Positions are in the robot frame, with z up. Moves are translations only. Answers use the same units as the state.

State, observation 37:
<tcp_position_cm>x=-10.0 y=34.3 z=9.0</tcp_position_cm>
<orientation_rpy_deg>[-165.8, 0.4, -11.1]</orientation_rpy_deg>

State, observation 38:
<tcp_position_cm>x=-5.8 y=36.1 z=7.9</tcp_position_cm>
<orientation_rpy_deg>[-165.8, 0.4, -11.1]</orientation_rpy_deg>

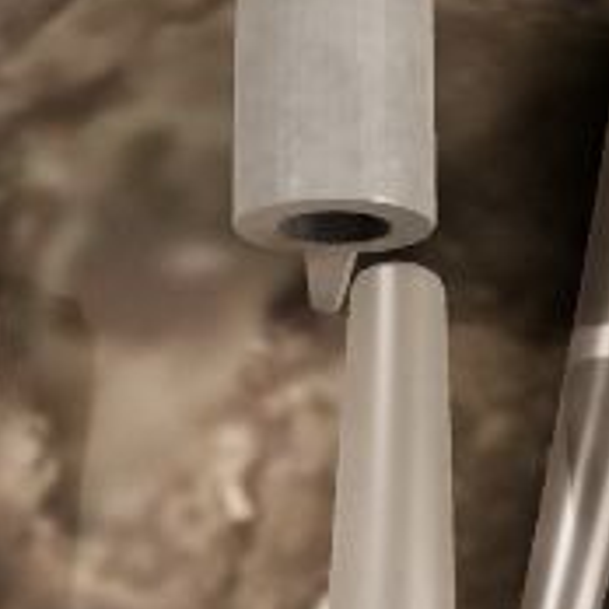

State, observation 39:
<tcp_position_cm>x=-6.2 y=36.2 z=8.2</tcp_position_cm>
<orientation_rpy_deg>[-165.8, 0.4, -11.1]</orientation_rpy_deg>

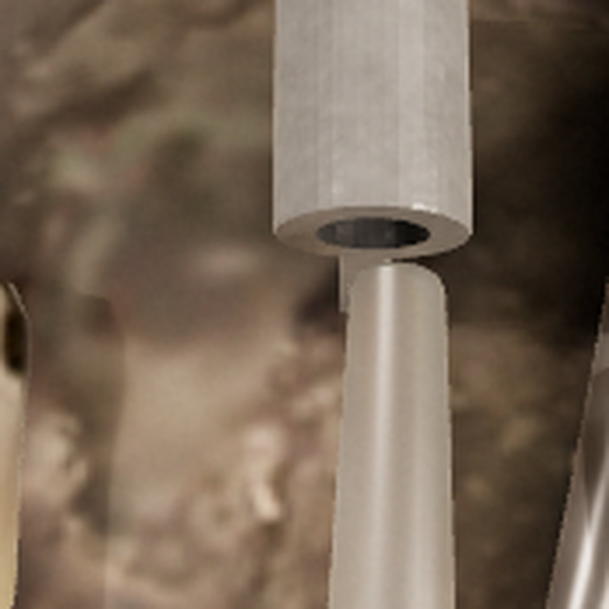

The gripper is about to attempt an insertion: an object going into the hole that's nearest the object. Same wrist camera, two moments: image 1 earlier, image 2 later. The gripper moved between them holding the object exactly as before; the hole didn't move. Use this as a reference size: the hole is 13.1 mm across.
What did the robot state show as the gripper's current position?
x=-6.2 y=36.2 z=8.2
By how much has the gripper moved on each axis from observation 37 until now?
x=3.8 y=1.9 z=-0.8
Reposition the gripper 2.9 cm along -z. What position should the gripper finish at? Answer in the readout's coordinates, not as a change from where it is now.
x=-6.2 y=36.2 z=5.3
